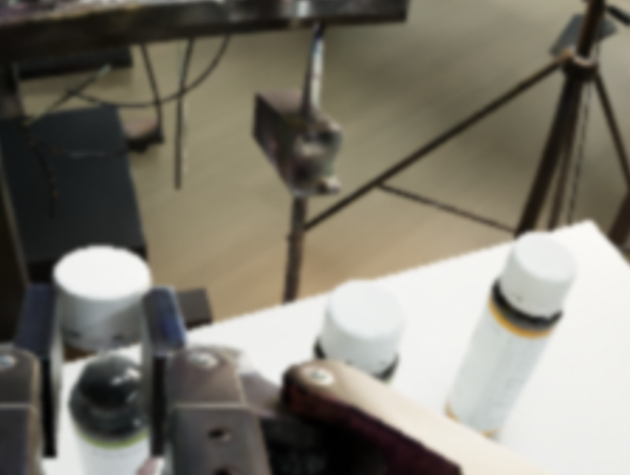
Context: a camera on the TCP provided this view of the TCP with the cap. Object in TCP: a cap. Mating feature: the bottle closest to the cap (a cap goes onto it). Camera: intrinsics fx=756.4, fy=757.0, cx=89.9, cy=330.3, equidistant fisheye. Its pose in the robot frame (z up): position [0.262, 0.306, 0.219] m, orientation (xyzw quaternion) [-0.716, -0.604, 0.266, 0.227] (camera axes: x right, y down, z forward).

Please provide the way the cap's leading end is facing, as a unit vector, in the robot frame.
[0.19, -0.13, -0.97]

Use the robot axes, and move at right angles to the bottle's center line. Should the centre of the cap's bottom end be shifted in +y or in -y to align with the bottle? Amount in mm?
0.3 mm +y

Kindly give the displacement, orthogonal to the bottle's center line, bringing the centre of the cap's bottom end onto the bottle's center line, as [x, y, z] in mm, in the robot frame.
[0.3, 0.3, 0.0]

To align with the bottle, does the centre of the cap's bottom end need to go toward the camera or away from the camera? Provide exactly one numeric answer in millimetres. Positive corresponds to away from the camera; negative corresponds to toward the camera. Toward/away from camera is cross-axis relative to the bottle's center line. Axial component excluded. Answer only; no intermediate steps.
-0.3

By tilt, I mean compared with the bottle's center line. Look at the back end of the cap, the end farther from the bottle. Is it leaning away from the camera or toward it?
Away

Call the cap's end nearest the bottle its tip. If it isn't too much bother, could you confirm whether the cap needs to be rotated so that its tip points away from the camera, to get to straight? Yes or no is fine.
Yes

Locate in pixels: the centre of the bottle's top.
(110, 379)

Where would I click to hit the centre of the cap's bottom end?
(101, 322)

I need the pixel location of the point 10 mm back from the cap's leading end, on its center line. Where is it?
(101, 285)

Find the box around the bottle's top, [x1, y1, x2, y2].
[78, 354, 142, 405]

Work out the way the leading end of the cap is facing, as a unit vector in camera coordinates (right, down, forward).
[0.00, 0.79, 0.61]

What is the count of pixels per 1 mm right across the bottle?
4.1

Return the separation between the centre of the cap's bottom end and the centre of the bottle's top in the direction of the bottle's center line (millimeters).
20.9

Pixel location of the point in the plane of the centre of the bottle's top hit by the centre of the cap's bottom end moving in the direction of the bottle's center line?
(109, 378)

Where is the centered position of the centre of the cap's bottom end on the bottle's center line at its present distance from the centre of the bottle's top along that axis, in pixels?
(102, 323)

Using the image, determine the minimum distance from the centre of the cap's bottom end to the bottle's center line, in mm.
0.4
